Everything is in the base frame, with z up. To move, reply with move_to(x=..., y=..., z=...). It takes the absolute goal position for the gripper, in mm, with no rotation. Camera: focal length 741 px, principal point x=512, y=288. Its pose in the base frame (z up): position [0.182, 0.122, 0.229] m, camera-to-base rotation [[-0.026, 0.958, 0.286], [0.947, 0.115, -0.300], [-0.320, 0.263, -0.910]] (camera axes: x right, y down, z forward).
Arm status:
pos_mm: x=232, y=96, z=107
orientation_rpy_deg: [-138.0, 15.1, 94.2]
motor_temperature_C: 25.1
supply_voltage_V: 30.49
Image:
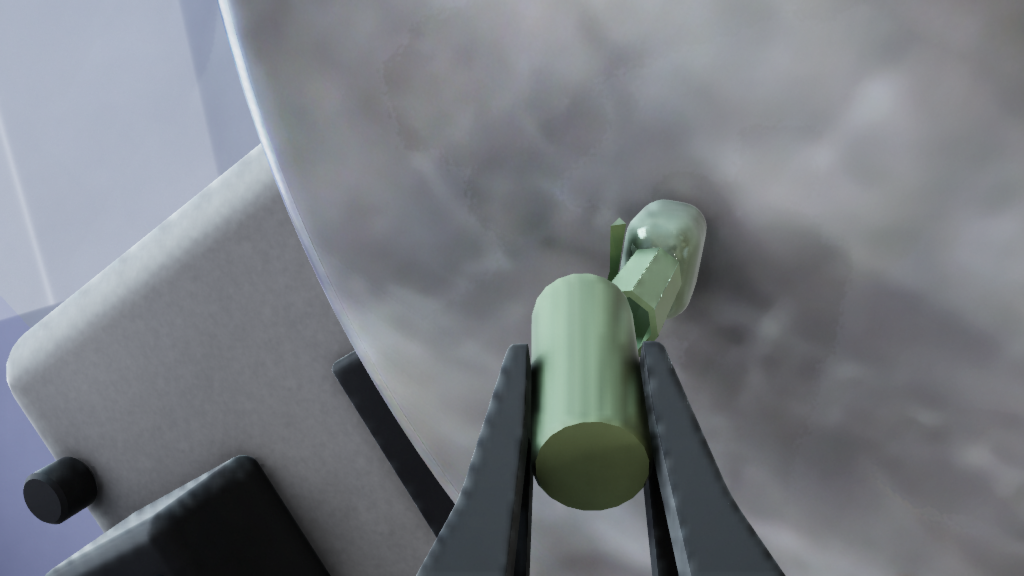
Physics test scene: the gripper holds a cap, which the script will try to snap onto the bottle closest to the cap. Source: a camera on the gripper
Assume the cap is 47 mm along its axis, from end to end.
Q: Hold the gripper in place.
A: move_to(x=232, y=96, z=107)

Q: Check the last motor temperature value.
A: 25.1 C
